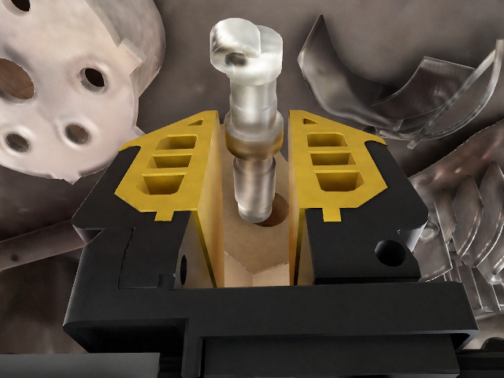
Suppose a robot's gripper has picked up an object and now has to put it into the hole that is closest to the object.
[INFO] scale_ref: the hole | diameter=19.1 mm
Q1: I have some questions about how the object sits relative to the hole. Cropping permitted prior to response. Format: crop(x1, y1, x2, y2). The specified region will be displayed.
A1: crop(160, 70, 350, 260)
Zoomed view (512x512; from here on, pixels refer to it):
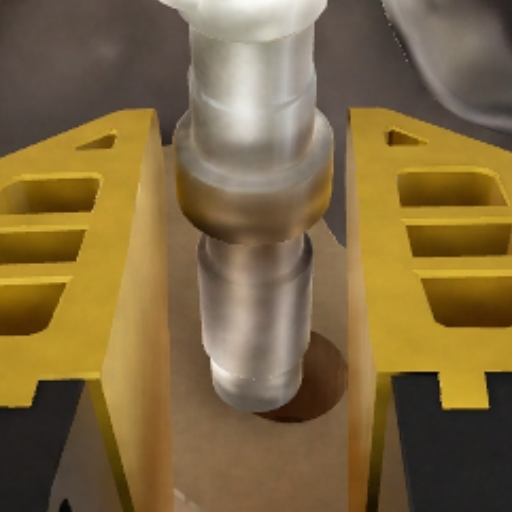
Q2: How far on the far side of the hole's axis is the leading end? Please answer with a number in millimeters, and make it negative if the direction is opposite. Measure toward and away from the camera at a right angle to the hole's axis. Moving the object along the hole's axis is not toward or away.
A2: -3.1
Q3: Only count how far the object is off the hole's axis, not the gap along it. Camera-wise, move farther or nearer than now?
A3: Farther
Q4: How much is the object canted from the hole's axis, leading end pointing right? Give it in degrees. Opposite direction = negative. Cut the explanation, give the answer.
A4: 0
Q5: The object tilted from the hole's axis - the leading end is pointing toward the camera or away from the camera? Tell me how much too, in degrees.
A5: 0°
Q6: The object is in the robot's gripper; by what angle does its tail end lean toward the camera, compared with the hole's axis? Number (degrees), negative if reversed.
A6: 0
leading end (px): (256, 377)
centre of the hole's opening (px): (288, 373)
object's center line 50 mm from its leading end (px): (254, 136)
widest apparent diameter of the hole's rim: 119 px
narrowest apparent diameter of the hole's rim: 97 px
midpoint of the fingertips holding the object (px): (253, 150)
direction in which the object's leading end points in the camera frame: [0.01, 0.64, 0.77]
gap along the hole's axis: 3.0 mm
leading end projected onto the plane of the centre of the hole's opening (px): (257, 389)
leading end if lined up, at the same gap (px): (288, 362)
